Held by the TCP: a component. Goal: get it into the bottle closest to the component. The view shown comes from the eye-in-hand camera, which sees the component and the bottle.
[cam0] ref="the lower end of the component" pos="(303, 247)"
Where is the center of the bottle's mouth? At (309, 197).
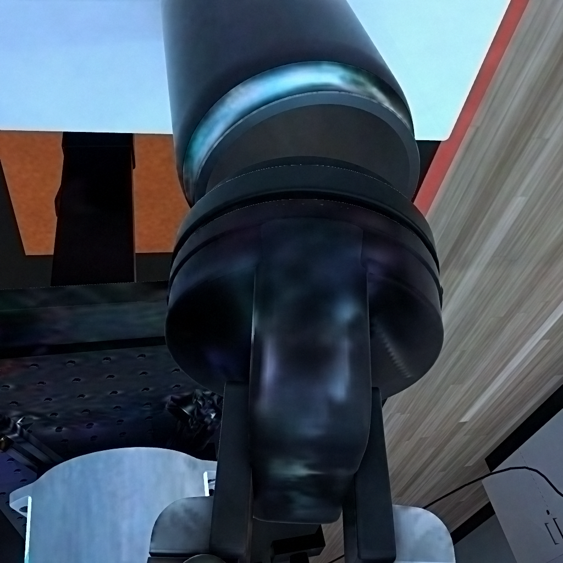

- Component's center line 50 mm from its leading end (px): (301, 393)
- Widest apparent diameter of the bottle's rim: 210 px
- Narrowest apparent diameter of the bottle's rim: 155 px
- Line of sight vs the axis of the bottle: 43.1°
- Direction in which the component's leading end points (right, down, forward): [0.04, -0.77, 0.63]
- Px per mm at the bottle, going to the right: 3.0
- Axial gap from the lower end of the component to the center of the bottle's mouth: 22 mm
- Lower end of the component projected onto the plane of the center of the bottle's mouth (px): (289, 200)
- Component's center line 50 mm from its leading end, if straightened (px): (346, 389)
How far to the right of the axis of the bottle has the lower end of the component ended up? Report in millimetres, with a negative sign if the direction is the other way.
-6
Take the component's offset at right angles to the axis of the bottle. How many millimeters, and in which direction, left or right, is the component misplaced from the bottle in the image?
6 mm, left
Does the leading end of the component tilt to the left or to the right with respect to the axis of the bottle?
Right
